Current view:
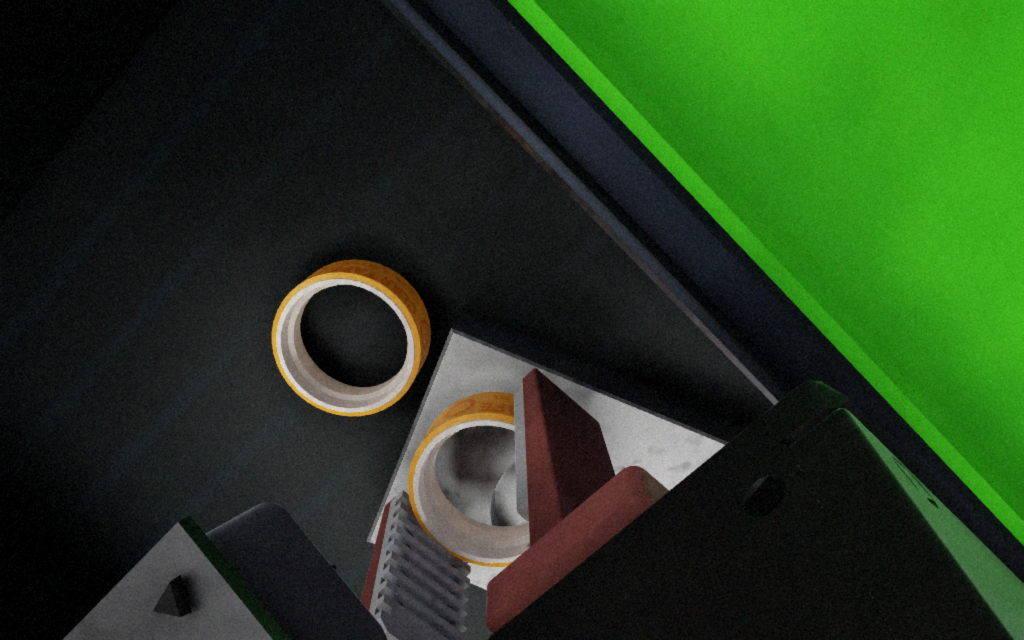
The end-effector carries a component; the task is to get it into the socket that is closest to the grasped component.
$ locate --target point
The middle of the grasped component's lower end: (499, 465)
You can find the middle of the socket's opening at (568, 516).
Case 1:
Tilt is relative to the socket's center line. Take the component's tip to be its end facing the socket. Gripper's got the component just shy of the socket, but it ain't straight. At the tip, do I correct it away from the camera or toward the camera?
Toward
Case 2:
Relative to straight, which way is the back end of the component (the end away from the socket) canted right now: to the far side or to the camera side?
Camera side
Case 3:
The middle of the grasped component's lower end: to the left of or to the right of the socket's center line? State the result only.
Left
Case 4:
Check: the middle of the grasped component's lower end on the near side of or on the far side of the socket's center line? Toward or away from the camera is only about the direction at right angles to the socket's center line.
Near side
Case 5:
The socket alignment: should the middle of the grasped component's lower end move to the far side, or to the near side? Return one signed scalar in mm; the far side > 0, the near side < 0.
13
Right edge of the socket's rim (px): (646, 529)
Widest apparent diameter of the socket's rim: 157 px
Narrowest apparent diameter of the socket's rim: 138 px
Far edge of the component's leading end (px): (489, 534)
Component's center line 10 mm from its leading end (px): (492, 485)
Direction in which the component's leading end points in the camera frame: [0.13, -0.27, 0.95]
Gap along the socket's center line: 6 mm
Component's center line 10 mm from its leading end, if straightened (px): (494, 487)
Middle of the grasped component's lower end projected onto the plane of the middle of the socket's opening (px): (502, 452)
